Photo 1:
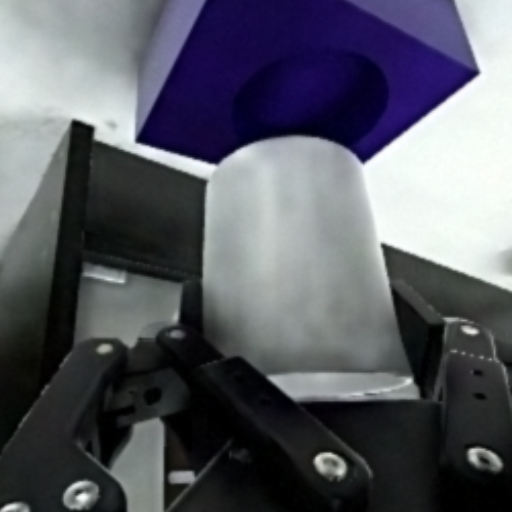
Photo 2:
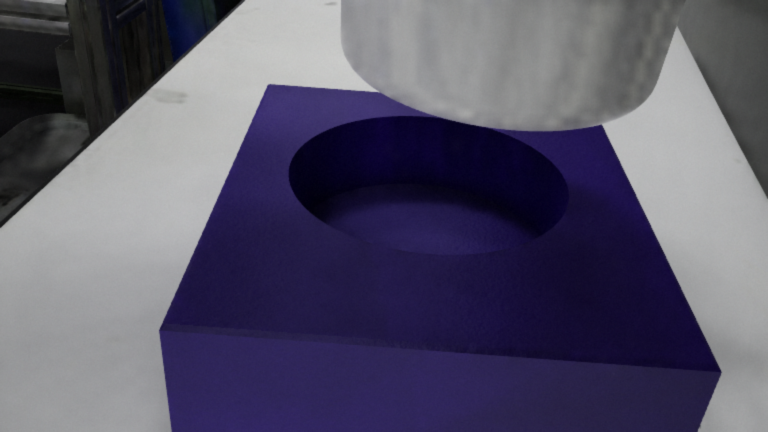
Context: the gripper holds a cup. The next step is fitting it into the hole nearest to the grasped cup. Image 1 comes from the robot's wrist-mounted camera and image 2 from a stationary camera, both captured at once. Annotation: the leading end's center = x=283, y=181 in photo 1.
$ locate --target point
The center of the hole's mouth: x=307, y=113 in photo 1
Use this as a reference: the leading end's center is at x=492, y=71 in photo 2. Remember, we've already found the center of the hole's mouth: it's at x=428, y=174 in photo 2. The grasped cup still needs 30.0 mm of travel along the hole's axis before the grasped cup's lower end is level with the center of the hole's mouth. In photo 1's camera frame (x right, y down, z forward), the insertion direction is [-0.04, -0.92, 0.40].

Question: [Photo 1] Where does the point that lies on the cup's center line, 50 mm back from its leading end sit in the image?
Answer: x=293, y=297
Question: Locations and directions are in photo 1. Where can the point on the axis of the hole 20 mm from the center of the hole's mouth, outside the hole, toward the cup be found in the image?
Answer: x=313, y=152
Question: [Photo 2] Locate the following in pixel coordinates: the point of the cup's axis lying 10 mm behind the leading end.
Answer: x=501, y=24
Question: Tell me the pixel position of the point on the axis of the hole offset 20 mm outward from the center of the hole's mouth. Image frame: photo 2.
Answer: x=437, y=96
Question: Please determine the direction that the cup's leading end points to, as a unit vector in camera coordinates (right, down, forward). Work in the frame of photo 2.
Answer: [-0.09, 0.84, 0.54]
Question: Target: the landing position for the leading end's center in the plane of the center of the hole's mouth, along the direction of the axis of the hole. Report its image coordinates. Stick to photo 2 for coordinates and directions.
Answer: x=474, y=196
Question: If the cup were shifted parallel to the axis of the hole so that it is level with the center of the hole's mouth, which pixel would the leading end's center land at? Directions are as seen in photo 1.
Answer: x=277, y=123
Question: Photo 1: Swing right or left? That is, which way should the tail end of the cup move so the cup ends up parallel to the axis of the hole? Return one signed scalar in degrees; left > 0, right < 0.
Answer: -1.1
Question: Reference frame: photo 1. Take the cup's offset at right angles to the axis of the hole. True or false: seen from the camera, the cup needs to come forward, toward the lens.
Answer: True
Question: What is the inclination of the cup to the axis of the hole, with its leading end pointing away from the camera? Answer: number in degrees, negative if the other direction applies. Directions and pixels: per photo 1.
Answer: -0.7
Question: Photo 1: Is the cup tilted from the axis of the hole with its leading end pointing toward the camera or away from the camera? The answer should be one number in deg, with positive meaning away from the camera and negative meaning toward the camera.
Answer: -0.7
